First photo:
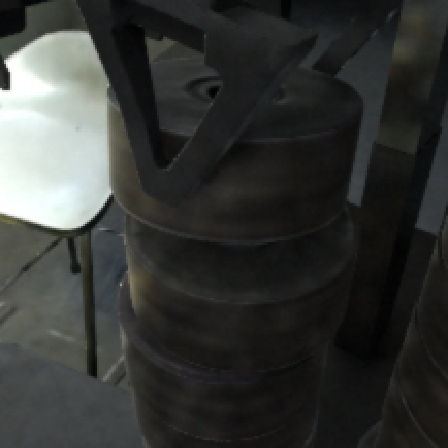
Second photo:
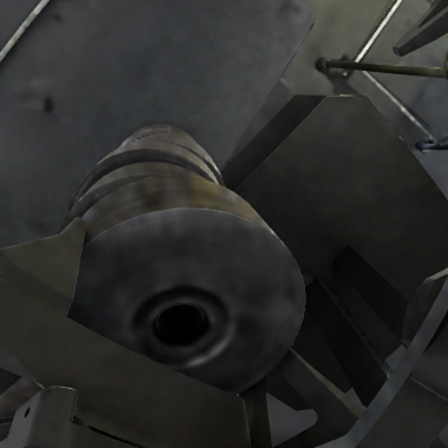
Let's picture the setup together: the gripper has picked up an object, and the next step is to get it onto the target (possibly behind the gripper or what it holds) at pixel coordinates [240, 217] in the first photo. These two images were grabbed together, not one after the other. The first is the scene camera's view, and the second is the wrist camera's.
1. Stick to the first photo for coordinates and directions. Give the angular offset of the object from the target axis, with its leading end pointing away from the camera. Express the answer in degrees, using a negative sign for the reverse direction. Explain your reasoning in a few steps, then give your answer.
If it were straight, the object would be seen about 55° from end-on
It's seen about 63° from end-on
Its back end leans 63 - 55 = 8° away from the camera, so its leading end points towards the camera
Answer: -8
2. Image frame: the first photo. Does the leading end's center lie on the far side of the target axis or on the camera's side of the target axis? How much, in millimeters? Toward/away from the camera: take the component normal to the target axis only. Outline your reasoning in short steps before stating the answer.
The first photo: leading end at x=227, y=182, target at x=240, y=217
The second photo: leading end at x=169, y=275, target at x=148, y=272
Let g be the gap along the axis, d the offset away from the first photo's camera, and s the offset to the right in the first photo
s ≈ -5.8 mm
In the first photo it looks 14.5 mm out along the axis: 0.79 g + 0.62 d + 0.01 s = 14.5
In the second photo it looks 9.7 mm across the axis (right is positive): 1.0 d - 0.02 s = 9.7
Solving: g = 10.9 mm, d = 9.6 mm
Answer: 9.6 mm to the far side
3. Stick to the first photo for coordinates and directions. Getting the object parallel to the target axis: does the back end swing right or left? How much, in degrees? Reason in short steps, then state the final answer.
Leading end at x=227, y=182
10 mm back along its center line: x=228, y=160
If it were straight, that would be at x=227, y=162
The difference has a component of 1.2 px right
At about 2.45 px/mm, that's 1.2 / 2.45 = 0.5 mm
Its back end leans asin(0.5 / 10) = 3° that way, so its leading end points left
Answer: 3° left
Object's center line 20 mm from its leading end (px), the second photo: x=175, y=299
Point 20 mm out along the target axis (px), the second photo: x=145, y=292
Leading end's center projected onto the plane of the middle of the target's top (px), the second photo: x=170, y=266
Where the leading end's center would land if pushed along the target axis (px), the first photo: x=226, y=203
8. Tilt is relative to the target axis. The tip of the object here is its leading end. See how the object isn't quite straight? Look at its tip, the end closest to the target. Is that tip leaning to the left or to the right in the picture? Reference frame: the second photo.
Left
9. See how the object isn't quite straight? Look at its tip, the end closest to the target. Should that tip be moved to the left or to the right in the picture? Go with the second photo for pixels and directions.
Right
